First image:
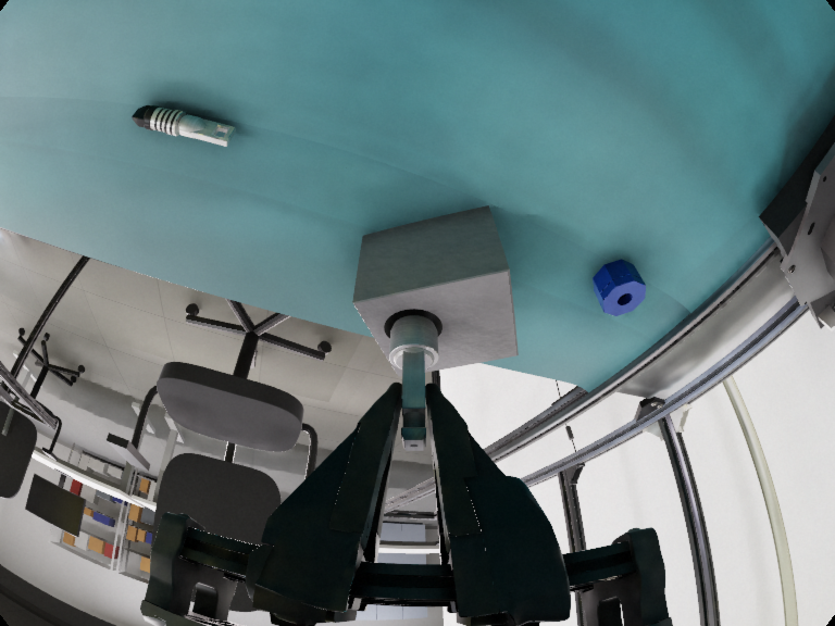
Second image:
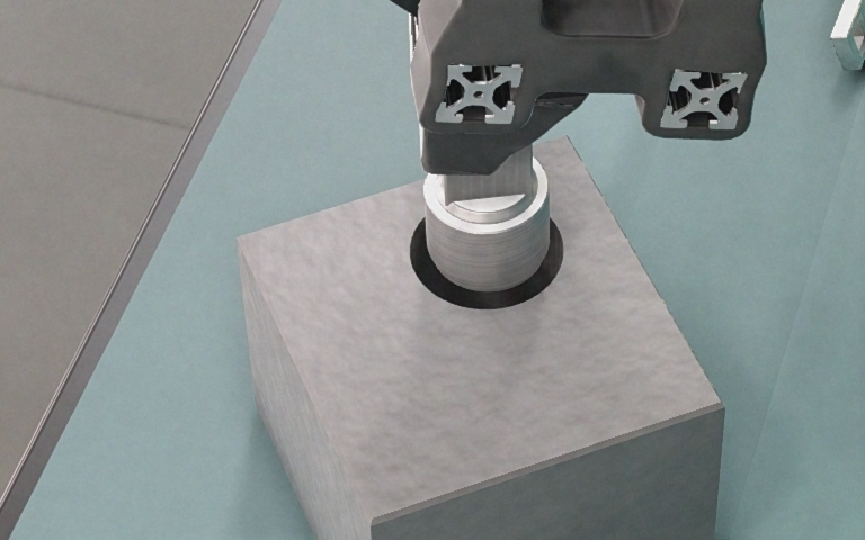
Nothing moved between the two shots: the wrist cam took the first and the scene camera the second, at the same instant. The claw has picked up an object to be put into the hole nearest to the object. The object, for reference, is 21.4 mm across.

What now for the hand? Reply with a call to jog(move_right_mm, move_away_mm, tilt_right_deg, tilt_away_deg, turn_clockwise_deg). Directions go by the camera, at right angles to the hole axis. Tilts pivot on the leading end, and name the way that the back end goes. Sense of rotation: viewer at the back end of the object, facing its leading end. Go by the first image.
jog(-0.3, 0.3, 1, -1, 0)
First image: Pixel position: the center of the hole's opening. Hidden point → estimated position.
(413, 328)
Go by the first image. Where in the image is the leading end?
(413, 328)
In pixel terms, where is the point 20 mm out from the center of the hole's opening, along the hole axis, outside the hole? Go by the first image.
(413, 365)
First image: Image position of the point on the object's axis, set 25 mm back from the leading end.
(414, 375)
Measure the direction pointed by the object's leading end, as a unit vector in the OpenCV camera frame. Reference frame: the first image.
[-0.01, -0.76, 0.65]
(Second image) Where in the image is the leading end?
(488, 250)
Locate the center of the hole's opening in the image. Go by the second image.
(486, 250)
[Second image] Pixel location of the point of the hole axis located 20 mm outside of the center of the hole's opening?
(485, 173)
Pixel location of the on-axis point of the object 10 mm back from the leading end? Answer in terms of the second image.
(487, 211)
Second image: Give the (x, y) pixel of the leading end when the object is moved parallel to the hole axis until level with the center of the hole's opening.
(488, 251)
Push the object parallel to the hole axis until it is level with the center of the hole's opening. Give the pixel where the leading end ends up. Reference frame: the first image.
(413, 328)
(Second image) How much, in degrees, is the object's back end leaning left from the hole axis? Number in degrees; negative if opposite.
0.7
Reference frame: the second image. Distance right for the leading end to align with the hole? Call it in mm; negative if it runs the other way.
0
